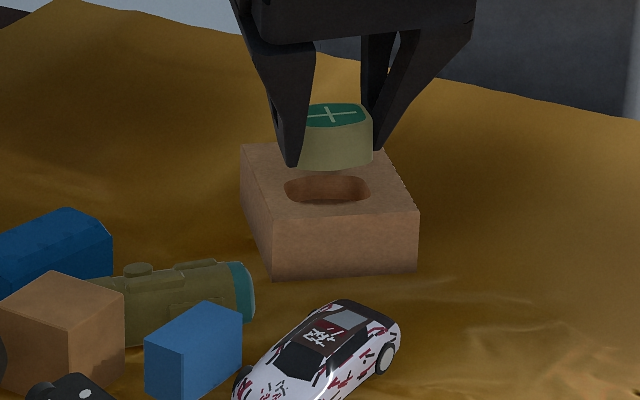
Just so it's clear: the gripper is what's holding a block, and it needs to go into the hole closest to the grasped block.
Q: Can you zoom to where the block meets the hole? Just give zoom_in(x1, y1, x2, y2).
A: zoom_in(240, 100, 400, 260)
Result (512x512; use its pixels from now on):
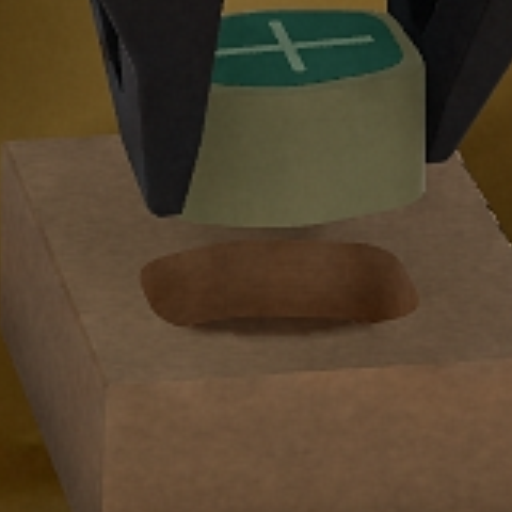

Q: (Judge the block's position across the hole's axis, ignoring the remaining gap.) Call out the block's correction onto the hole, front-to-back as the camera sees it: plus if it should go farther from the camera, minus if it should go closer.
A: +3.8 mm

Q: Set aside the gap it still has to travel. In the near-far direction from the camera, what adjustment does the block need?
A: Move it farther from the camera.

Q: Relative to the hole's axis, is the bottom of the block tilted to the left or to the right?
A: Right

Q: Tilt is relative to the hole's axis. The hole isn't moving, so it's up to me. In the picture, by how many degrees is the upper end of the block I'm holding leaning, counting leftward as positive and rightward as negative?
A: 2°

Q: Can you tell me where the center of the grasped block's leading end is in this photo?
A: (284, 179)

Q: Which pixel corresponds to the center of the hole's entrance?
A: (278, 286)

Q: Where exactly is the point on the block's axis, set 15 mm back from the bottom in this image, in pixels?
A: (283, 56)

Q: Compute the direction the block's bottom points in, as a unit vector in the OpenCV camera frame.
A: [0.01, 0.90, 0.44]

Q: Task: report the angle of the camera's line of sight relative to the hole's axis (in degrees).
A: 64 degrees

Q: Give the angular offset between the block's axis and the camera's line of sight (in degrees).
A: 65 degrees

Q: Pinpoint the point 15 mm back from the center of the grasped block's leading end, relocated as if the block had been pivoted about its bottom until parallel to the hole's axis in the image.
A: (288, 57)

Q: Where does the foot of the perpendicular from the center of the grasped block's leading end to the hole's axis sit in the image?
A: (282, 165)

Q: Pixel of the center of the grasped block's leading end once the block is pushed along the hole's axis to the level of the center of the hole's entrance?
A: (280, 301)
